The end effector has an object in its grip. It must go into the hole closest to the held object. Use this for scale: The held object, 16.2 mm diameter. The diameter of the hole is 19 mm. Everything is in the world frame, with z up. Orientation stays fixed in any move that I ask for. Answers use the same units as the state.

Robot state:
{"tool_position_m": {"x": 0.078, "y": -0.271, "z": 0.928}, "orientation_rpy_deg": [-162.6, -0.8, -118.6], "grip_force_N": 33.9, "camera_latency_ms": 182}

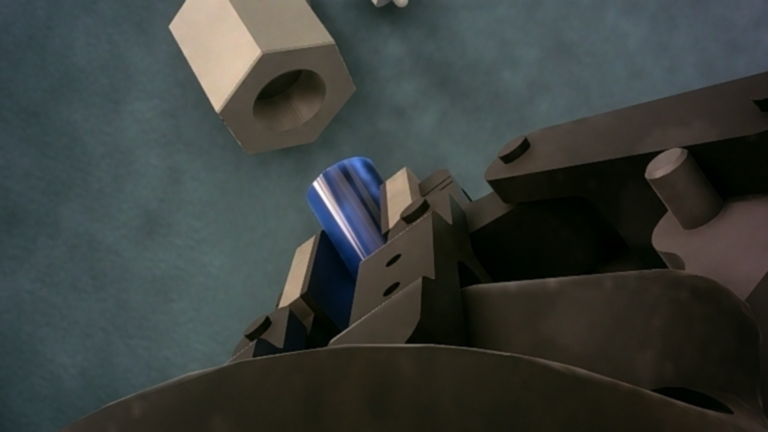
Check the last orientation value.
[-162.6, -0.8, -118.6]
